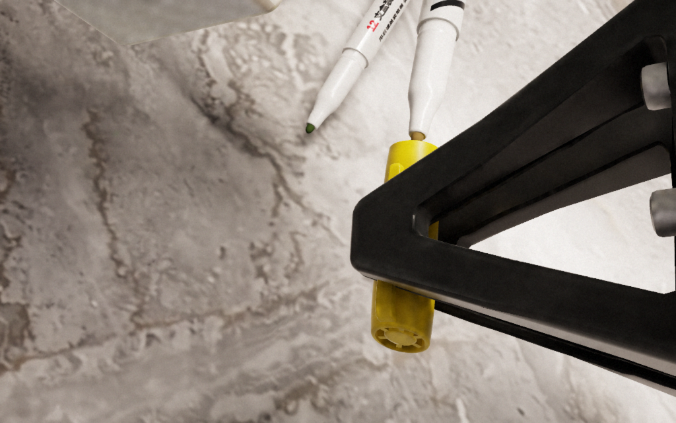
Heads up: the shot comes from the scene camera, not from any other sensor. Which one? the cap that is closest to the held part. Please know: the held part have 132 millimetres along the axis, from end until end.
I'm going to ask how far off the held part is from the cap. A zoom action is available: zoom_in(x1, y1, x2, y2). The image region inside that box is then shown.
zoom_in(330, 30, 510, 210)
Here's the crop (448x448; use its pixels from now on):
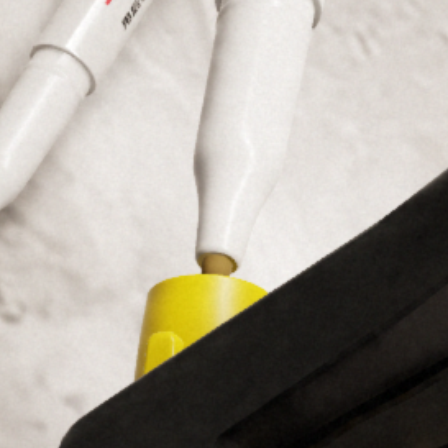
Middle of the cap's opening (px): (210, 300)
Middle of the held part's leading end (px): (212, 288)
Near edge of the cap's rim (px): (212, 276)
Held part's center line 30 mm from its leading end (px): (264, 26)
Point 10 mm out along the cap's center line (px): (218, 194)
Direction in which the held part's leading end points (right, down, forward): [-0.21, 0.85, -0.49]
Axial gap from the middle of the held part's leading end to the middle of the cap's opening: 1.1 mm
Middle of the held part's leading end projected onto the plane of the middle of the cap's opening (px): (211, 300)
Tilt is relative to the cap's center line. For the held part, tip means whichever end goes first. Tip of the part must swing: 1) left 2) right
2
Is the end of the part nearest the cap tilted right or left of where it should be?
left
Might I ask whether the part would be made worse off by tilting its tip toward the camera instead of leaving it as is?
Yes
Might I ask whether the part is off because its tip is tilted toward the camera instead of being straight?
Yes
